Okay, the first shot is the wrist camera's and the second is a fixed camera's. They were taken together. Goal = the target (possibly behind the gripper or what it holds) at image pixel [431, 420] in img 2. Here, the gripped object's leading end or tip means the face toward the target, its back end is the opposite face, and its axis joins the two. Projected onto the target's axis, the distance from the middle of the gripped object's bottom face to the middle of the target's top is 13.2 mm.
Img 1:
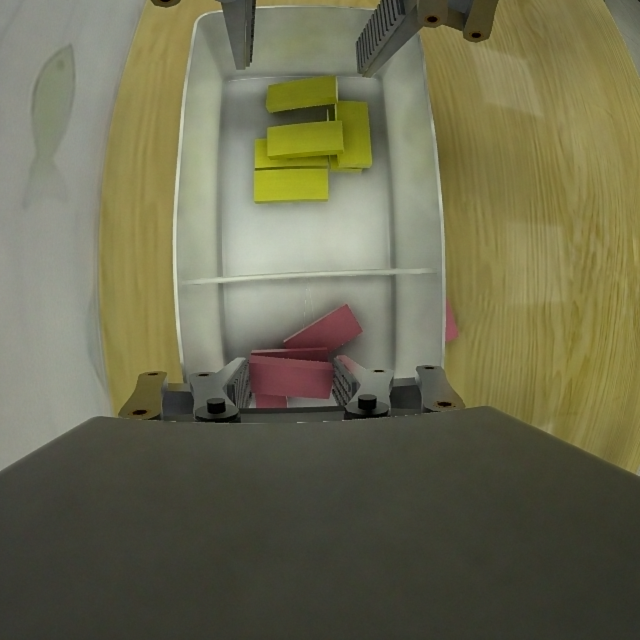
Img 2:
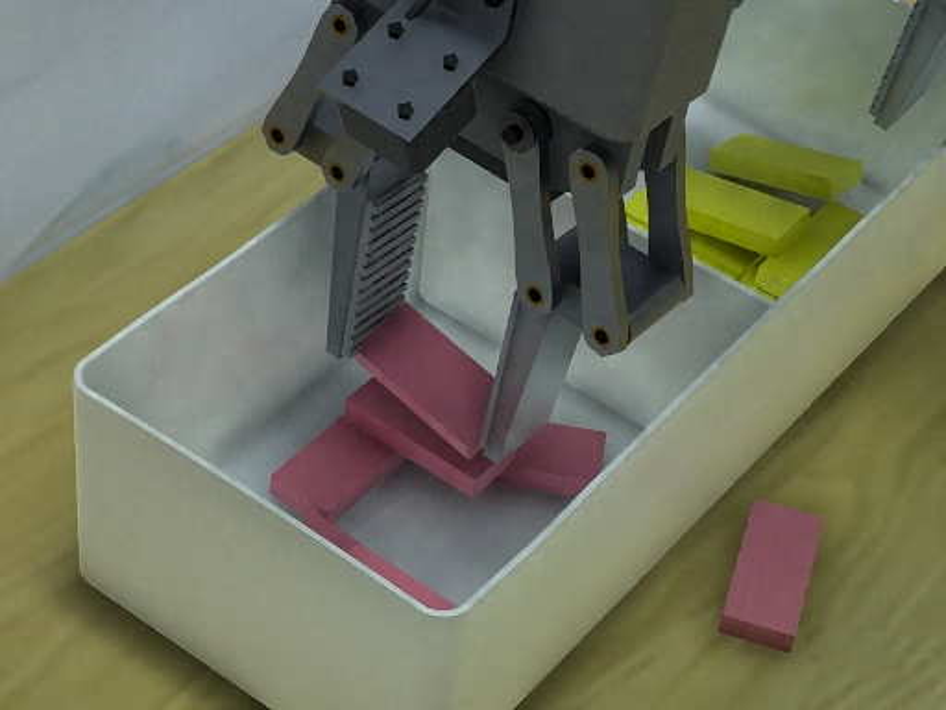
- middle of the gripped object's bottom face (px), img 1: [290, 374]
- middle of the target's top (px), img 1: [290, 367]
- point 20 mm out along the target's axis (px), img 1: [289, 377]
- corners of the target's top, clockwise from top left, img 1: [250, 352], [328, 349], [328, 382], [253, 385]
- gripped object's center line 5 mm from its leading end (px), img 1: [290, 379]
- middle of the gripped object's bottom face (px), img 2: [437, 386]
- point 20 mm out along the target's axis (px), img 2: [439, 367]
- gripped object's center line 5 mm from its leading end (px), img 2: [436, 377]
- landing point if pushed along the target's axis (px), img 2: [432, 420]
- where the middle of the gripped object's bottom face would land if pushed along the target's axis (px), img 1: [290, 367]
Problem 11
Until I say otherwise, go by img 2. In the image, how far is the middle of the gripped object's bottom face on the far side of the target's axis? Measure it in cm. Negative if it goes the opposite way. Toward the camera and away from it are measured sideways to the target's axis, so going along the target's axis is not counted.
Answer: -0.02
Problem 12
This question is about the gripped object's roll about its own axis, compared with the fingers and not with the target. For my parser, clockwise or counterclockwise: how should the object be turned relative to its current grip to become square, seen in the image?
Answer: counterclockwise
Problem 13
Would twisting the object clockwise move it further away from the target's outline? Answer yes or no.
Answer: Yes
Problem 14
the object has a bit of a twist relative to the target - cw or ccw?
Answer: cw
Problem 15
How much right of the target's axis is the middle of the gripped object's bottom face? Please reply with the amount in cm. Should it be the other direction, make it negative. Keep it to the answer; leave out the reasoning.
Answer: 0.04
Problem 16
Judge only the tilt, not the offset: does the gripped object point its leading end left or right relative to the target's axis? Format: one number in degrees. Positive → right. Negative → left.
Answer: 9
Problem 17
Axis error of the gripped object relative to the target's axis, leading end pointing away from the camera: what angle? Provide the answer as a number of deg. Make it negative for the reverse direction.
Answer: 16
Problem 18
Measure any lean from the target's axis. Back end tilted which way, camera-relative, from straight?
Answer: Toward the camera.
